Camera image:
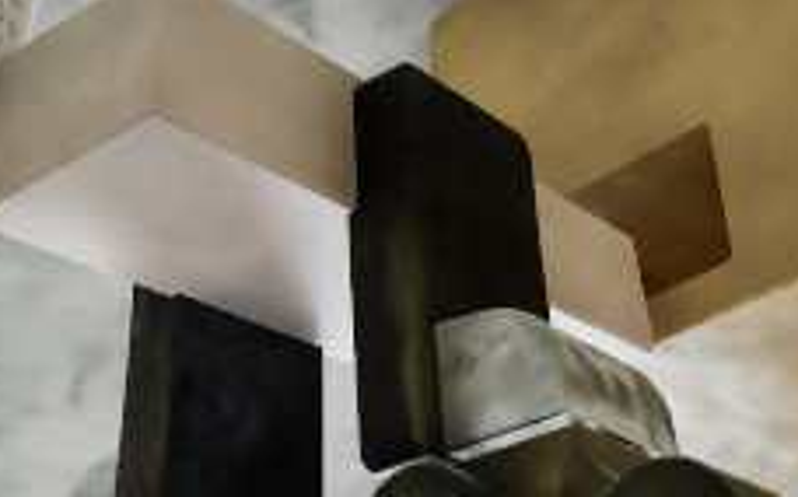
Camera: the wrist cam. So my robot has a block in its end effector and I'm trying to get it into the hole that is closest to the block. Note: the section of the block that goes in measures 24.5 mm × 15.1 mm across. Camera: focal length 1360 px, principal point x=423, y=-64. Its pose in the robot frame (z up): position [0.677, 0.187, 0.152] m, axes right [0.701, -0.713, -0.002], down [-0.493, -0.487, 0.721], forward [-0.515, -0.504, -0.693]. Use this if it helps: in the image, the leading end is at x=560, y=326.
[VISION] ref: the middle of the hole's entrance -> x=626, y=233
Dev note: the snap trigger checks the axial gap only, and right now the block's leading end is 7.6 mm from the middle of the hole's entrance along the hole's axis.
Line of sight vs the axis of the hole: 46 degrees
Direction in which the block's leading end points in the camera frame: [0.62, 0.45, 0.64]
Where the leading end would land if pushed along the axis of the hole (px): x=601, y=347
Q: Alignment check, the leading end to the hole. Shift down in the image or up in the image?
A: Up
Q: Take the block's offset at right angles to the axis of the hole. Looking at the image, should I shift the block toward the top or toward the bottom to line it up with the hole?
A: Shift it toward the top of the image.
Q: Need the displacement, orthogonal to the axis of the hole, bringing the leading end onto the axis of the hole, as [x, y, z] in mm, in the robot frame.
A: [5.9, 0.0, -13.7]
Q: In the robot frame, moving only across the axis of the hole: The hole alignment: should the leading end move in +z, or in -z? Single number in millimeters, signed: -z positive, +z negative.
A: +13.7
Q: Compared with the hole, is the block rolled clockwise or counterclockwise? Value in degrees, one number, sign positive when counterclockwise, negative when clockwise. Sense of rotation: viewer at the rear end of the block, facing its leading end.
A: 0
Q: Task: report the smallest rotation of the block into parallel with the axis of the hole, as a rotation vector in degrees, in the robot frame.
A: [-7, 0, 7]
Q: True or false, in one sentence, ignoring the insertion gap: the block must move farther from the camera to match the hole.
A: True, it must move farther from the camera.
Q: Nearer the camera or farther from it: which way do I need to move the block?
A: Farther from it.
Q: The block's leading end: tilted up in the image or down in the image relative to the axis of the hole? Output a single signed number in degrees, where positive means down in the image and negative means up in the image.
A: -1
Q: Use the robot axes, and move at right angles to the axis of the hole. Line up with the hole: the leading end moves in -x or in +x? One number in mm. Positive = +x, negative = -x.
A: +5.9
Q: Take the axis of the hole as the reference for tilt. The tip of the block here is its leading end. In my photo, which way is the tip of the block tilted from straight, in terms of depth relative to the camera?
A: Away from the camera
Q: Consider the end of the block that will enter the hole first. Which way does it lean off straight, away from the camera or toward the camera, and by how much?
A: Away from the camera, 10°
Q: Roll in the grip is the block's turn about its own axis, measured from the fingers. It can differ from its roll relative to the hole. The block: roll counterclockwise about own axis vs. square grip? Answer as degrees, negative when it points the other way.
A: +1
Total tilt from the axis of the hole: 10 degrees
